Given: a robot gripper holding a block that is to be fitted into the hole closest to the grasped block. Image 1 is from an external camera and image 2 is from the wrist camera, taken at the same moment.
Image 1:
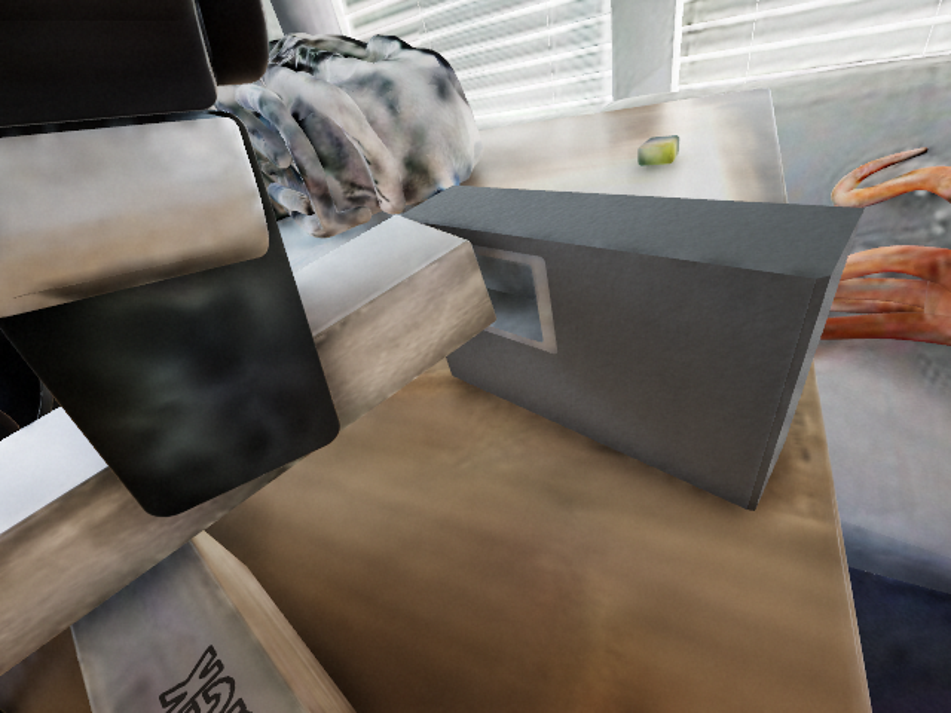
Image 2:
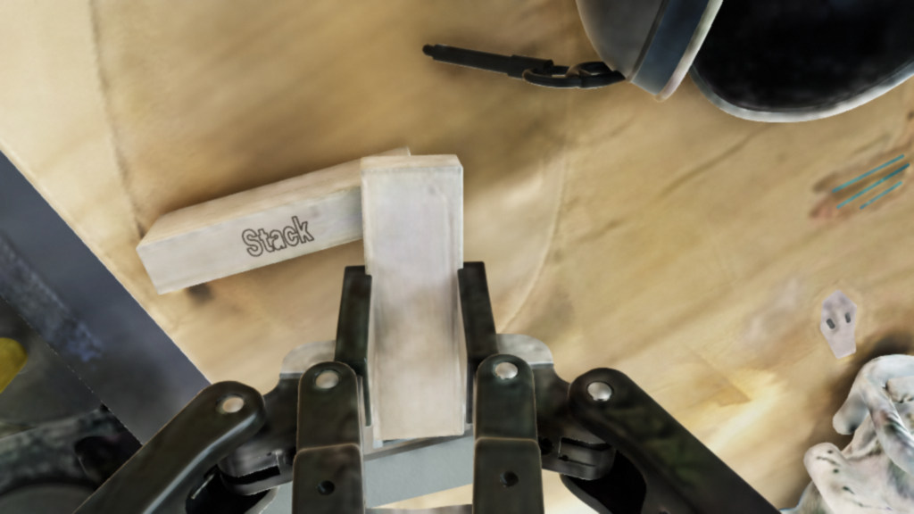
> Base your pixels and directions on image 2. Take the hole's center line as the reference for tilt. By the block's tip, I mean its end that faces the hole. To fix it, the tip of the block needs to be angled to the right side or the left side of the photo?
It needs to be angled to the right side.
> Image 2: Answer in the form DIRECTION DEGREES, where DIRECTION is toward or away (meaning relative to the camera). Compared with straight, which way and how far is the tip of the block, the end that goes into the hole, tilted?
toward 3.1
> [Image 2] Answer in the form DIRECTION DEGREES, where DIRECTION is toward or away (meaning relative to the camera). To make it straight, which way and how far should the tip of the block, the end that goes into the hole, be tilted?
away 3.1
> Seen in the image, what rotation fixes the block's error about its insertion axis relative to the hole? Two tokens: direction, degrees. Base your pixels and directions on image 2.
clockwise 1.5
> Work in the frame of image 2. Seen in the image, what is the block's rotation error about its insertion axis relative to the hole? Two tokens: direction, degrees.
anticlockwise 1.5
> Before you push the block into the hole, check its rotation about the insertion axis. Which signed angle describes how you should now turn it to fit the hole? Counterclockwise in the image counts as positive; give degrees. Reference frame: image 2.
-1.5°
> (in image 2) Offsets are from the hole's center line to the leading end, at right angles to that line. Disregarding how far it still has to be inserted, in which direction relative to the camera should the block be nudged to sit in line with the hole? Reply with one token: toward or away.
away
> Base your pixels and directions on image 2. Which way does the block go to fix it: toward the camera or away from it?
Away from the camera, 8.6 mm.
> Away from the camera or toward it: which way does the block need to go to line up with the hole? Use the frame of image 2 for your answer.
away
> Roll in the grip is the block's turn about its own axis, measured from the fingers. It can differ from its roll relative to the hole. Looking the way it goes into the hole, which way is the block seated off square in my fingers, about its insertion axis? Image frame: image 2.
Counterclockwise
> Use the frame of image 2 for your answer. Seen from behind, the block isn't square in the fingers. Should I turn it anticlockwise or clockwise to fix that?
clockwise
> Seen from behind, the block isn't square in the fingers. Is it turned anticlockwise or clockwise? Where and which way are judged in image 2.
anticlockwise
